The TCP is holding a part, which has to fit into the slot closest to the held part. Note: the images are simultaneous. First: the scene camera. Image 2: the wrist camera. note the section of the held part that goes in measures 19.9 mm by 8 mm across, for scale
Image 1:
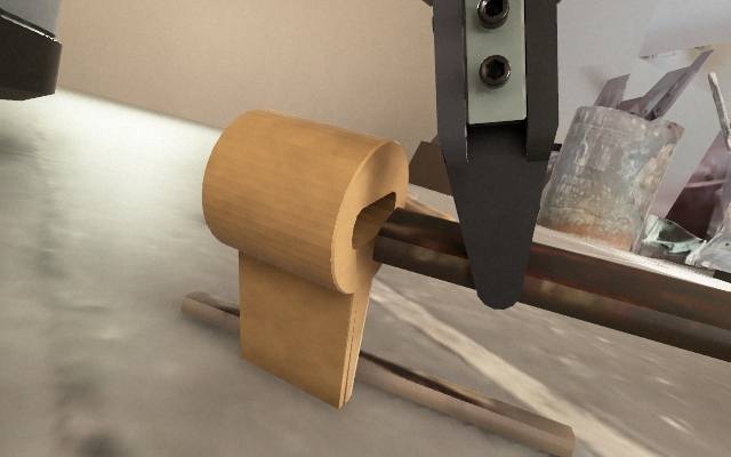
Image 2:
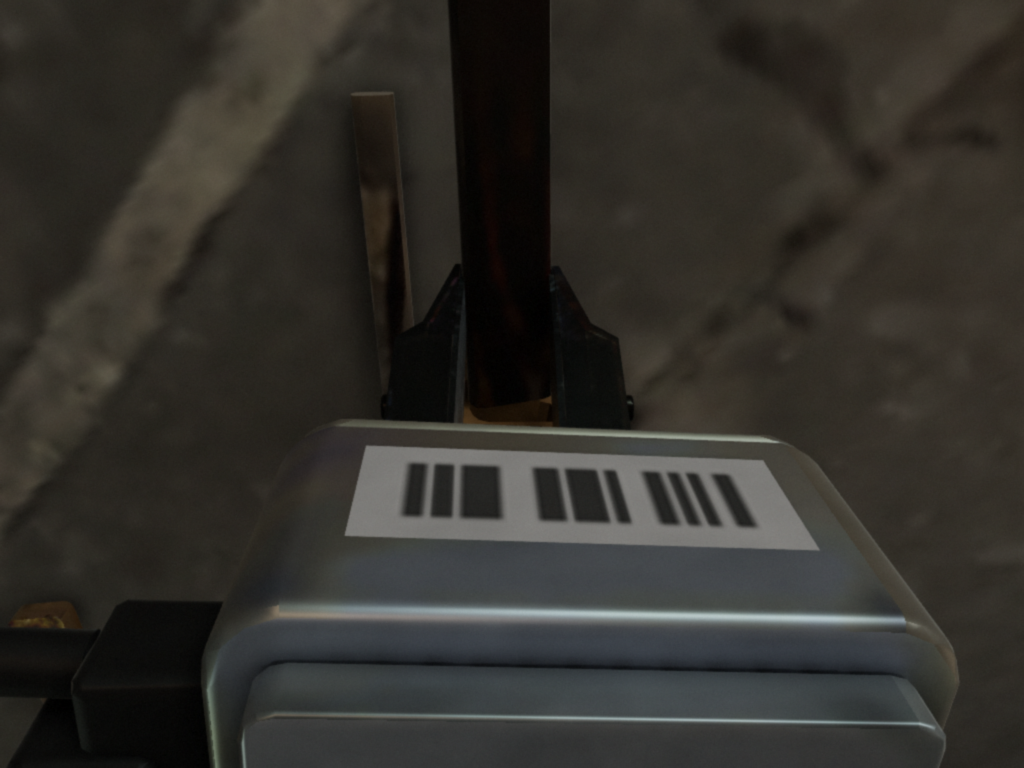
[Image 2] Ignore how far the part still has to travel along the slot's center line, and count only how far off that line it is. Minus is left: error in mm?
-1.8 mm

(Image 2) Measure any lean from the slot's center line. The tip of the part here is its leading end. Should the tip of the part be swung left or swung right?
It should be swung left.

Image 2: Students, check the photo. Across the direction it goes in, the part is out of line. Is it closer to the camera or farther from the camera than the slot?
Farther

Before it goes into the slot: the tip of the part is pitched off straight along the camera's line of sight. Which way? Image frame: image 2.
Away from the lens

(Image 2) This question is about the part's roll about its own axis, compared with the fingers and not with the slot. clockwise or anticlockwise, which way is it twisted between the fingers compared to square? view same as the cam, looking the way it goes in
anticlockwise

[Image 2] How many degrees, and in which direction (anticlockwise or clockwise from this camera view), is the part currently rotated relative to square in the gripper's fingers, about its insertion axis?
17°, anticlockwise
